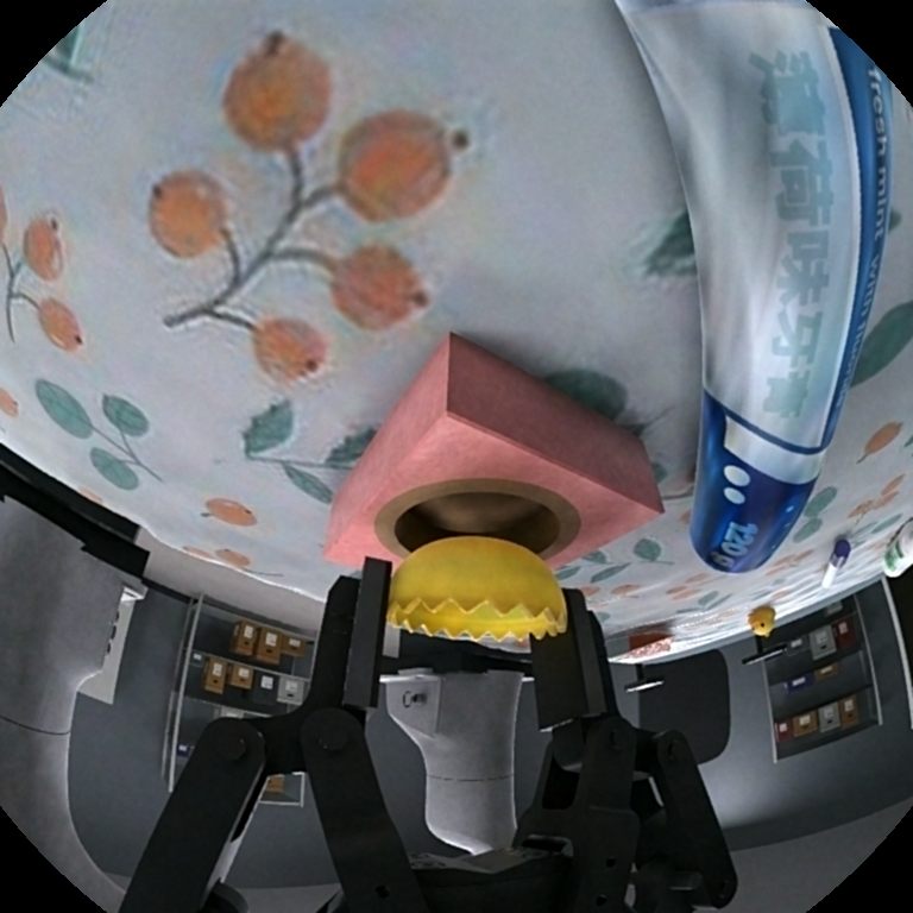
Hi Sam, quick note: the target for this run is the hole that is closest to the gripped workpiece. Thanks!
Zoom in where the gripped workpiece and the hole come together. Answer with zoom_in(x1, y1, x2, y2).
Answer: zoom_in(300, 340, 650, 690)
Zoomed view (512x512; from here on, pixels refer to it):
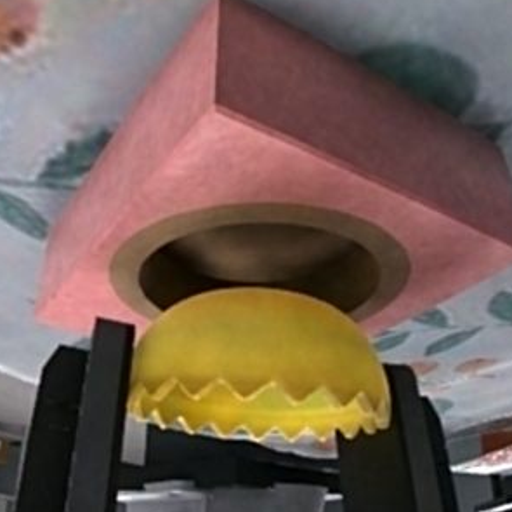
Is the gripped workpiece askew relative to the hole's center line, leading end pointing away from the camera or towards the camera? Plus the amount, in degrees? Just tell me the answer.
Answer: 4° towards
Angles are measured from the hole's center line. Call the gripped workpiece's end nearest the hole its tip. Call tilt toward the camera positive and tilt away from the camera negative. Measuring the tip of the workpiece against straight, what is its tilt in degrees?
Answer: +4°
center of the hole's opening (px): (259, 287)
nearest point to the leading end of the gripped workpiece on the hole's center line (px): (260, 310)
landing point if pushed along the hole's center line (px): (260, 287)
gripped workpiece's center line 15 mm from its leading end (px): (255, 389)
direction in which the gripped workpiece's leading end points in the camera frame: [0.08, -0.83, 0.55]
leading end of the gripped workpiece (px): (260, 310)
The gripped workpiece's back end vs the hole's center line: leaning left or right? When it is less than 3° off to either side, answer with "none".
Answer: left
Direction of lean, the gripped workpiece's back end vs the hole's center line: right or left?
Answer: left
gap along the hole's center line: 4.8 mm
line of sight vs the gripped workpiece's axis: 70°
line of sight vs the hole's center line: 64°
